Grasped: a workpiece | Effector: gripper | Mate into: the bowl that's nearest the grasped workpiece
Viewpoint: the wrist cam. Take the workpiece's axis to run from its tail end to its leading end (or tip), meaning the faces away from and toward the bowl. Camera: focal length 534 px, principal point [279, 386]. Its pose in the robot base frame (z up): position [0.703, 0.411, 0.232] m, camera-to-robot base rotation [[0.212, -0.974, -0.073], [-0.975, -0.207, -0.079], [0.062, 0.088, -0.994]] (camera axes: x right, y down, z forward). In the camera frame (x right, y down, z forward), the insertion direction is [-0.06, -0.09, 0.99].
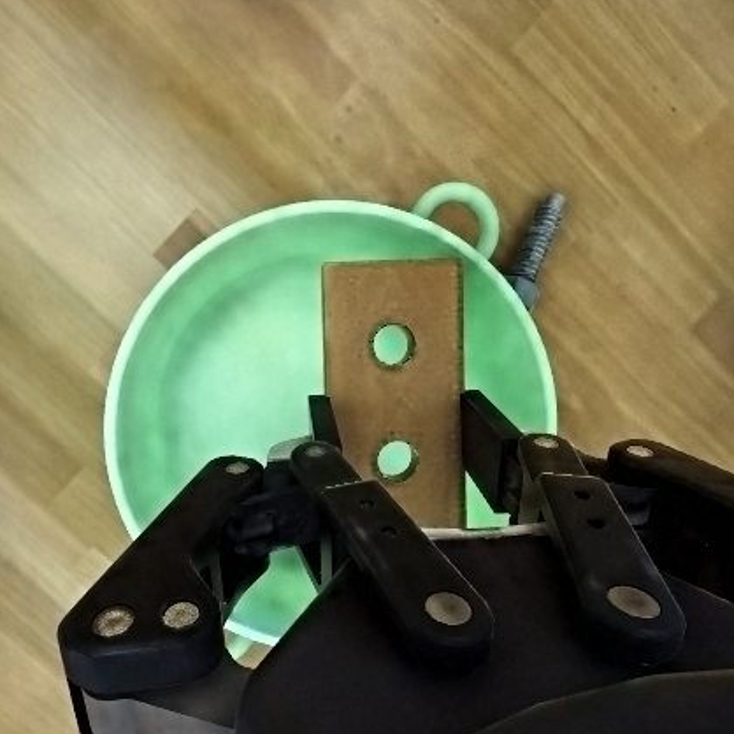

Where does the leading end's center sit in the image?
[389, 402]
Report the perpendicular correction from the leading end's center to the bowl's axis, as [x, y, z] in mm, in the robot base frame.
[-14.9, 13.5, 0.0]
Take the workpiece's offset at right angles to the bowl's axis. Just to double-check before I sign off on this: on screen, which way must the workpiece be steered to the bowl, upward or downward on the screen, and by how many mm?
Downward, 11.7 mm
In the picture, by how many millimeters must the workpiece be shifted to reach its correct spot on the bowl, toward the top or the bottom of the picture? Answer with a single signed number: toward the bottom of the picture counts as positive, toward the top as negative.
+11.7 mm
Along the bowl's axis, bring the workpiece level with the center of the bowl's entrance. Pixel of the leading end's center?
[385, 400]
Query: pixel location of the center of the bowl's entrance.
[336, 435]
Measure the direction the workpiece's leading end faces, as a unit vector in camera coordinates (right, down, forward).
[0.01, -0.05, 1.00]
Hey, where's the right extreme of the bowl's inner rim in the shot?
[548, 432]
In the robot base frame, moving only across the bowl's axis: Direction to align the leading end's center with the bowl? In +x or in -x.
-x
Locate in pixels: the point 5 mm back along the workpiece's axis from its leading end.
[392, 403]
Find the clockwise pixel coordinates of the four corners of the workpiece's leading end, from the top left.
[320, 266], [453, 262], [457, 535], [327, 538]
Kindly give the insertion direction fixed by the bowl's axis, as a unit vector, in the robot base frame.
[0.00, 0.00, -1.00]
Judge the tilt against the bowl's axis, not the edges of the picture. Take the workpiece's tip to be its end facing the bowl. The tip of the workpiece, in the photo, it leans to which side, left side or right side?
right
